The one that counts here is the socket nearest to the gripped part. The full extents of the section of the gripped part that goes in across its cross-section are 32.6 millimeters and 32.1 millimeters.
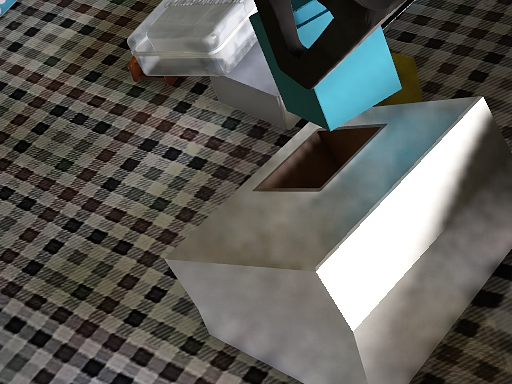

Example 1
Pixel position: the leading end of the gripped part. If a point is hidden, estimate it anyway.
(343, 100)
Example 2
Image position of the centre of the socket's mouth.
(318, 157)
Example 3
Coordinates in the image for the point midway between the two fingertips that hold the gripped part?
(329, 51)
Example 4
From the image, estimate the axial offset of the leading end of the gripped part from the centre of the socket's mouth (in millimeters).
10
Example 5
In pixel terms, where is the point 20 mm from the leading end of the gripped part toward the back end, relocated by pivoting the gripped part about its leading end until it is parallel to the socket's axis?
(317, 53)
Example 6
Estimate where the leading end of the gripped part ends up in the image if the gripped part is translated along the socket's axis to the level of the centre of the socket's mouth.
(356, 123)
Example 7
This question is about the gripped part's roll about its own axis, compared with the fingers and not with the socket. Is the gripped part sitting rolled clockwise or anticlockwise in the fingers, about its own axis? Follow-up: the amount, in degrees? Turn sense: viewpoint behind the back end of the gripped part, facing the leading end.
15 deg clockwise
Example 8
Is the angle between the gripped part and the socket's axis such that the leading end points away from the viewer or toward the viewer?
away
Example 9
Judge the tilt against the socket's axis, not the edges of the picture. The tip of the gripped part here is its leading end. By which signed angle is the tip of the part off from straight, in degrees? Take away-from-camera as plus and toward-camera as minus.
+6°
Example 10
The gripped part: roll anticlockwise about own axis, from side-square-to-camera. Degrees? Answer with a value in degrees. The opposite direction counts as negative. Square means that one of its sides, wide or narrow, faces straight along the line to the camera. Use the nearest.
25
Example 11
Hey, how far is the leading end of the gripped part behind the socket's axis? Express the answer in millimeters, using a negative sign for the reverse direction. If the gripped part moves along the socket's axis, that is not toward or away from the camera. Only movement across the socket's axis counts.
12
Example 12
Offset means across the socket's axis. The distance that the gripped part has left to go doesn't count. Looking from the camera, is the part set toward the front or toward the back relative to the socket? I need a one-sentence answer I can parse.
It is set toward the back.
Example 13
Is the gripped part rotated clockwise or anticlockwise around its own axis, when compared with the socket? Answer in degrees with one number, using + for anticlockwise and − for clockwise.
-15
